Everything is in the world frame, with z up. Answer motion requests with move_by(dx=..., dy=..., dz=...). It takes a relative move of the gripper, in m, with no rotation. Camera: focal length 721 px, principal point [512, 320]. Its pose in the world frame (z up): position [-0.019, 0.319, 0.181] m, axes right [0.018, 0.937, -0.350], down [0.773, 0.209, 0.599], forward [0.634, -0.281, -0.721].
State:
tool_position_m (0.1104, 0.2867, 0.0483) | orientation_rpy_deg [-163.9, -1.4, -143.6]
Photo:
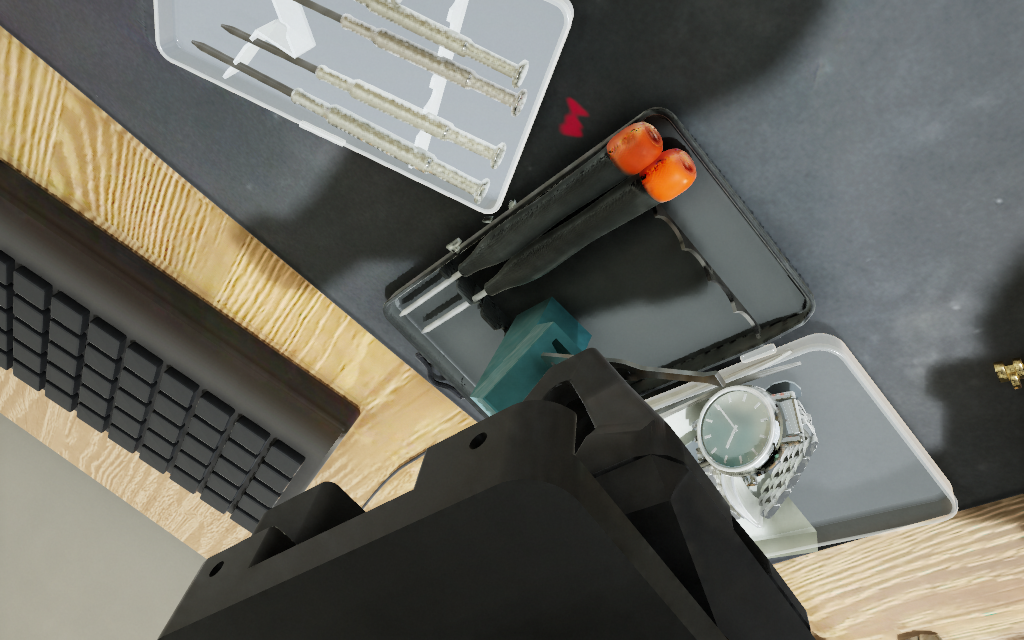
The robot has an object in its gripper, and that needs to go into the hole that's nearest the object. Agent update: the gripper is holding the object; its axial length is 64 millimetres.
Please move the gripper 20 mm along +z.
move_by(dx=0.0000, dy=0.0000, dz=0.0200)
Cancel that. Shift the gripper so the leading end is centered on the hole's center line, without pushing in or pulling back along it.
move_by(dx=-0.0010, dy=0.0036, dz=-0.0048)
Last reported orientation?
[-163.9, -1.4, -143.6]
